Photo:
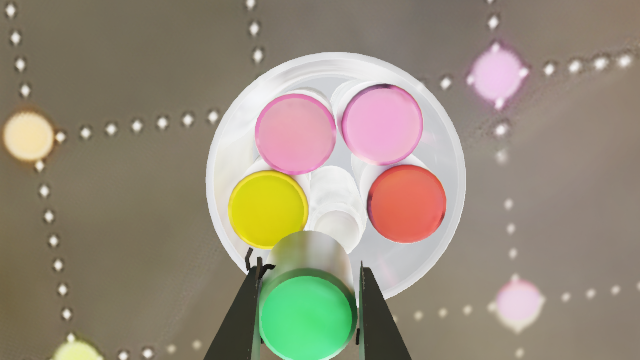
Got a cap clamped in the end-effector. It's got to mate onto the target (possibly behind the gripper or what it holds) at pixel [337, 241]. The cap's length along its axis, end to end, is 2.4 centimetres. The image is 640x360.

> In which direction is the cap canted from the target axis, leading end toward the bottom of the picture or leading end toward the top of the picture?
Up
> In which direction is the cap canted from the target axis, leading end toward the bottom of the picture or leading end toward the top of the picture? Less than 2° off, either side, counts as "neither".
Up
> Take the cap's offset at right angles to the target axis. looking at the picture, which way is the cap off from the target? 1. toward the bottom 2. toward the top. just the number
1
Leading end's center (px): (308, 272)
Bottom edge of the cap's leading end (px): (308, 312)
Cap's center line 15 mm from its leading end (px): (307, 300)
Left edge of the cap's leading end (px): (264, 272)
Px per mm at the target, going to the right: 4.7
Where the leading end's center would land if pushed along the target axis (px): (308, 248)
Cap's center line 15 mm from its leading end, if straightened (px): (307, 295)
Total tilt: 3°
